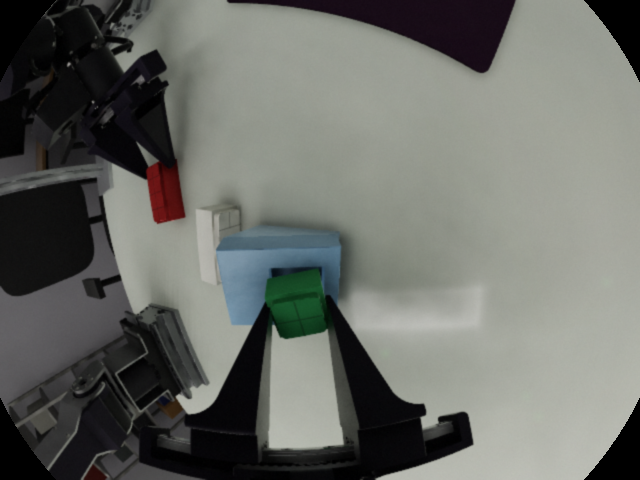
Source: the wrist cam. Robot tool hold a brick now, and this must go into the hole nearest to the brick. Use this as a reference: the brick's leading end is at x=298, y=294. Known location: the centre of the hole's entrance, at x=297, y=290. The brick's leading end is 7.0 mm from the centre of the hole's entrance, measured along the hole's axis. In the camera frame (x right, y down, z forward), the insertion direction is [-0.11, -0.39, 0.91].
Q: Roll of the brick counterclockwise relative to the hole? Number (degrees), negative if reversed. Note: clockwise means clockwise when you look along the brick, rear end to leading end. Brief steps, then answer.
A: Across its leading end, its midline runs from x=273, y=299 to x=323, y=289
Matched to the hole, that would run from x=273, y=295 to x=323, y=293
So it's rolled about 11° counterclockwise
So: +11

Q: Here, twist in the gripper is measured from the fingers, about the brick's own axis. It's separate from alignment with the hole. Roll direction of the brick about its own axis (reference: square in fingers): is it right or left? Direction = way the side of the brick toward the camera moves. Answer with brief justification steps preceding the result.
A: Across its leading end, its midline runs from x=273, y=299 to x=323, y=289
Square in the fingers, that would run from x=272, y=294 to x=323, y=294
So it's rolled about 13° left
So: Left

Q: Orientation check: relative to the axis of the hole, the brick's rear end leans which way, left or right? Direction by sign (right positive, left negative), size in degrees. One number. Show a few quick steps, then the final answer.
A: Leading end at x=298, y=294
20 mm back along its center line: x=299, y=315
If it were straight, that would be at x=299, y=315
The difference has a component of 0.2 px left
At about 1.81 px/mm, that's 0.2 / 1.81 = 0.1 mm
Its rear end leans asin(0.1 / 20) = 0° that way
So: 0

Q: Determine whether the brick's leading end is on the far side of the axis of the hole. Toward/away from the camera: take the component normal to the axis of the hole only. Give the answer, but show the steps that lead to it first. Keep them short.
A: Leading end at x=298, y=294, hole at x=297, y=290
Gap along the axis ≈ 7.0 mm
Pushed straight in, it lands at x=297, y=288
Its miss has a component of 2.2 px towards the camera
Scale that way ≈ 1.27 px/mm
Offset = 2.2 / 1.27 = 1.7 mm
So: No
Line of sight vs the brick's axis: 35°
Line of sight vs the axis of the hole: 35°
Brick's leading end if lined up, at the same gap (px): x=297, y=296
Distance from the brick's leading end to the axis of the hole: 1.8 mm
